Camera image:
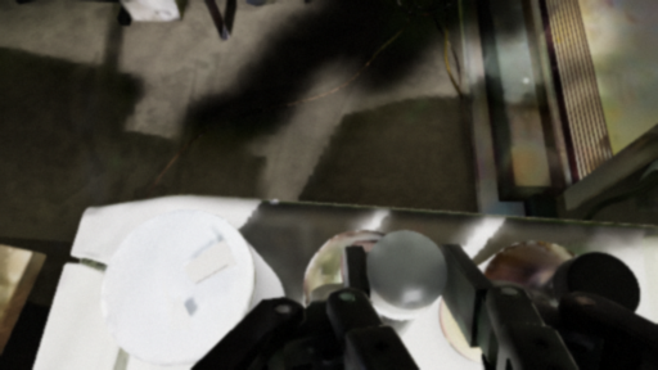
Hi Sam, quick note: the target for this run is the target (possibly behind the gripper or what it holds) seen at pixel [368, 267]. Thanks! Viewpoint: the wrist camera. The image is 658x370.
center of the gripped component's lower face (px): (399, 280)
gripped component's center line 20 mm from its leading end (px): (408, 268)
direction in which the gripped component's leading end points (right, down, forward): [-0.02, 0.43, 0.90]
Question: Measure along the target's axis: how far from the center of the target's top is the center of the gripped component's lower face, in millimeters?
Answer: Can't tell exactly from nearly end-on: roughly 0 to 10 mm. A look from the side would help.
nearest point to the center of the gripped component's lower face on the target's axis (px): (369, 264)
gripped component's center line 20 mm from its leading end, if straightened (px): (406, 272)
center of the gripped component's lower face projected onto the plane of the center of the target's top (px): (397, 283)
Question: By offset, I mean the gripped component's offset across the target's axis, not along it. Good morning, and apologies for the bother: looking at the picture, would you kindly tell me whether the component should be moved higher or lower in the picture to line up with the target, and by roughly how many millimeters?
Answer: Higher, by 6.9 mm
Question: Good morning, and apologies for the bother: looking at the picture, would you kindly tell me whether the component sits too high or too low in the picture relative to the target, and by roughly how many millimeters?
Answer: Too low, by 6.9 mm
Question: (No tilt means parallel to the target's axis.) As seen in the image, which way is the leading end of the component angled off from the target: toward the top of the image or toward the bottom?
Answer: bottom
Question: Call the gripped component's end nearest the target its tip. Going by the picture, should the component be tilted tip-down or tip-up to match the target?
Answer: tip-up
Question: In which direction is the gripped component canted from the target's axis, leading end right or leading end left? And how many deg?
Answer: left, 3°
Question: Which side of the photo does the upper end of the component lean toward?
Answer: The right.
